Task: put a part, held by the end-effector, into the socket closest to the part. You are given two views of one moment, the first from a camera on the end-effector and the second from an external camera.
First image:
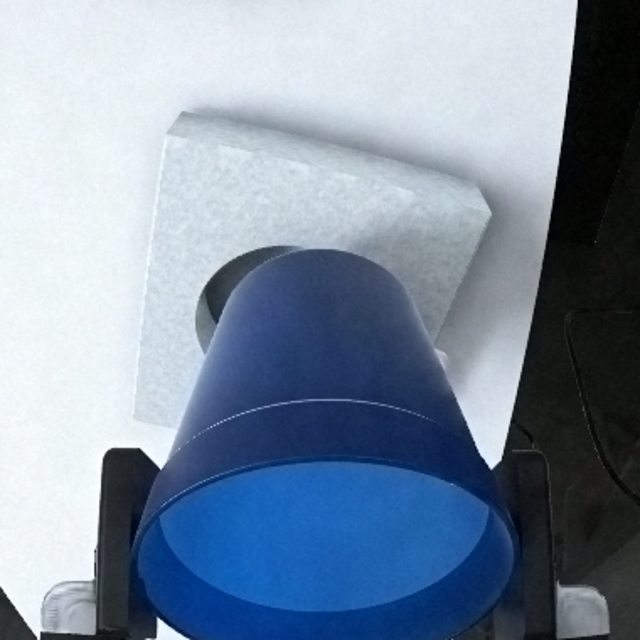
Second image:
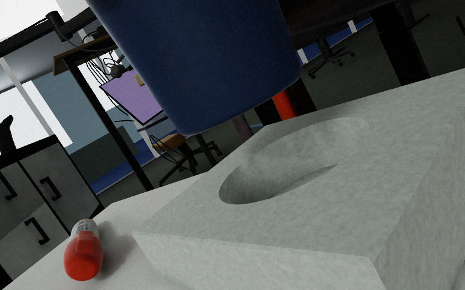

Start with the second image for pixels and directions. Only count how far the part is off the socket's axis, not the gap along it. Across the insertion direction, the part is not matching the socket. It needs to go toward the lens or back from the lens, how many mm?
Toward the lens, 17 mm.
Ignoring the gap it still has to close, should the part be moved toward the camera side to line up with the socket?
Yes
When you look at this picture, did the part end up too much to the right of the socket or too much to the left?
left
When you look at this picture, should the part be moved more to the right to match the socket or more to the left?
right
